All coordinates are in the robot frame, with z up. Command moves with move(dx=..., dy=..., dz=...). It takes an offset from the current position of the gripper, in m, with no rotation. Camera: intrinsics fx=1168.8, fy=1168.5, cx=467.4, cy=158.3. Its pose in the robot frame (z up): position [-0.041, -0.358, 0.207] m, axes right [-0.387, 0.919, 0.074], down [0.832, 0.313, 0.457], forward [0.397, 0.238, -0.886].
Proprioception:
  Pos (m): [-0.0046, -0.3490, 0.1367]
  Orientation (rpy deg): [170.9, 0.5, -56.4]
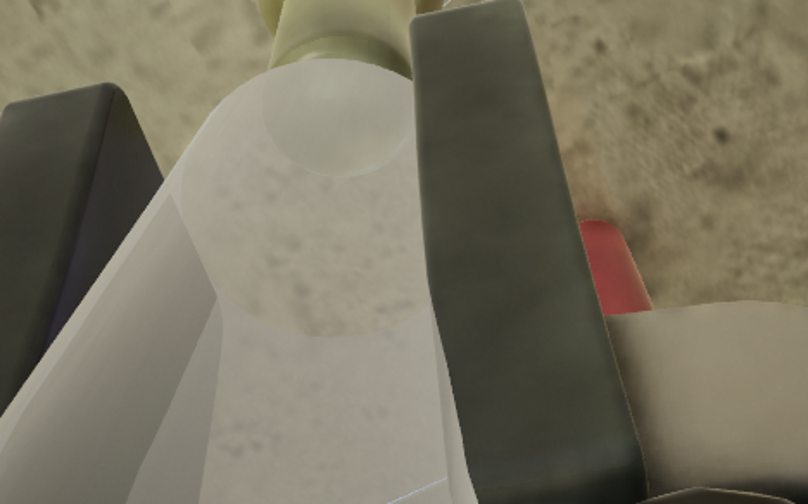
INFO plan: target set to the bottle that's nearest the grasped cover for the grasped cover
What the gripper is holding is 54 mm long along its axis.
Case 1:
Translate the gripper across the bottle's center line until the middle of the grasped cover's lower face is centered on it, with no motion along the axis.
move(dx=-0.0036, dy=-0.0008, dz=0.0000)
